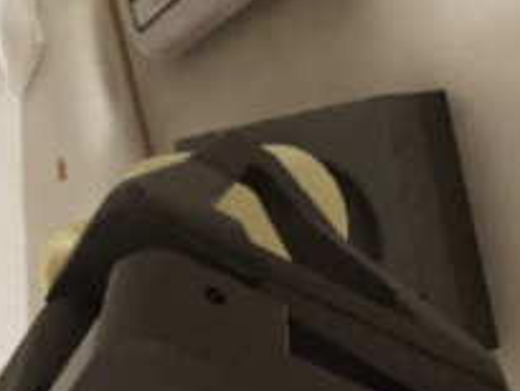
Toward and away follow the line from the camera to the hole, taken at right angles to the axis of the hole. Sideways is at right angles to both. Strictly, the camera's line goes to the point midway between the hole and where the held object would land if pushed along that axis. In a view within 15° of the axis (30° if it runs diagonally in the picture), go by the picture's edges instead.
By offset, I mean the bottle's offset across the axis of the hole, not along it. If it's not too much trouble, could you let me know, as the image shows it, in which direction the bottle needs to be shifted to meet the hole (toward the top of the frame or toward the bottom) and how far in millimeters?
Toward the bottom of the frame, 6.6 mm
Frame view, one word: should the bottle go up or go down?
down
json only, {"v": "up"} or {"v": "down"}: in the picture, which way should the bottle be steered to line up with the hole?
{"v": "down"}
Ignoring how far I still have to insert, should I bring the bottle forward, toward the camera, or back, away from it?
I should bring it forward.
